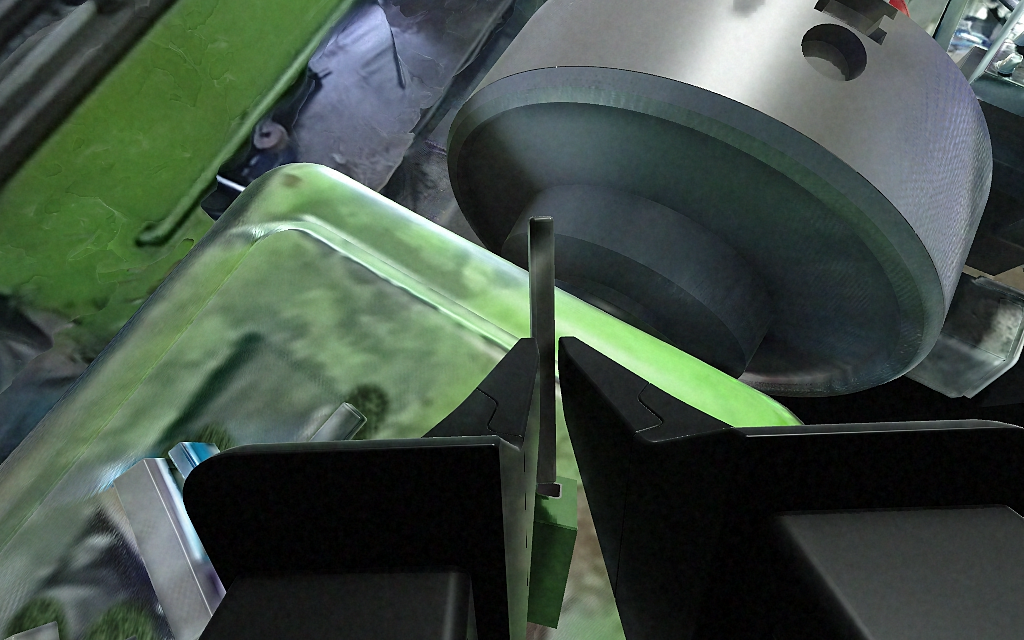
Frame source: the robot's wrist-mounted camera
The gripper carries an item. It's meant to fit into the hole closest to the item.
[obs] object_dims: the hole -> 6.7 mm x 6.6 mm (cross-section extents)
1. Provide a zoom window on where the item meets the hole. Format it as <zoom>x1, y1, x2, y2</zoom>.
<zoom>460, 370, 630, 540</zoom>
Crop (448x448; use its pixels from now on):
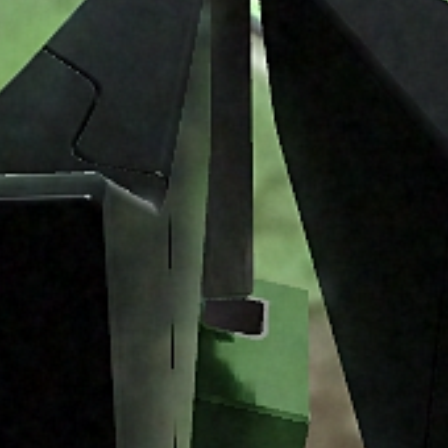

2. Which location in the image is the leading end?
[224, 287]

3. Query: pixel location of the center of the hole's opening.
[234, 313]

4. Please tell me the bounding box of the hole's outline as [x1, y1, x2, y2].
[202, 290, 264, 337]

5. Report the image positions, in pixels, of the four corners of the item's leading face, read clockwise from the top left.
[194, 272], [247, 269], [256, 301], [200, 305]

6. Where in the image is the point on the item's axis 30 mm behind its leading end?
[220, 30]

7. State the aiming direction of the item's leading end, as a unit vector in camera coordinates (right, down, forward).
[0.03, 0.97, 0.24]

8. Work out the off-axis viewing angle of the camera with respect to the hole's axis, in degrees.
56 degrees

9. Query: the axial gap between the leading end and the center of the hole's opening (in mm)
5.5 mm

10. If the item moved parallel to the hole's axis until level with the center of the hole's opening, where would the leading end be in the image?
[216, 330]

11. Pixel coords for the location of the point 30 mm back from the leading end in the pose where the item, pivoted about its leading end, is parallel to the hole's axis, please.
[271, 32]

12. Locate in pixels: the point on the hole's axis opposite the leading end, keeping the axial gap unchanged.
[241, 271]

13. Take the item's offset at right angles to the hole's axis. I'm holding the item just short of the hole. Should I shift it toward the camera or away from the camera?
I should shift it away from the camera.

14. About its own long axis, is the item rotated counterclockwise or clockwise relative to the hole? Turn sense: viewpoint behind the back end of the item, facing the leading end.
counterclockwise

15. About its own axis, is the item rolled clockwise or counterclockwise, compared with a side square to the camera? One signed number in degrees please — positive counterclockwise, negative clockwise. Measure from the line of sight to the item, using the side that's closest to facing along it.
+7

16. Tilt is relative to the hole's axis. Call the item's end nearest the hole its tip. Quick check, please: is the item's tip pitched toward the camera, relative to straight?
No

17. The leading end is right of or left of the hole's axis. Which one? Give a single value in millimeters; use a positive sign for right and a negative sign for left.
-1.5

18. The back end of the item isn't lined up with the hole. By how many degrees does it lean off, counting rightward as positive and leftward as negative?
-10°

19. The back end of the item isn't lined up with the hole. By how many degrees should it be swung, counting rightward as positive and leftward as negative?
+10°
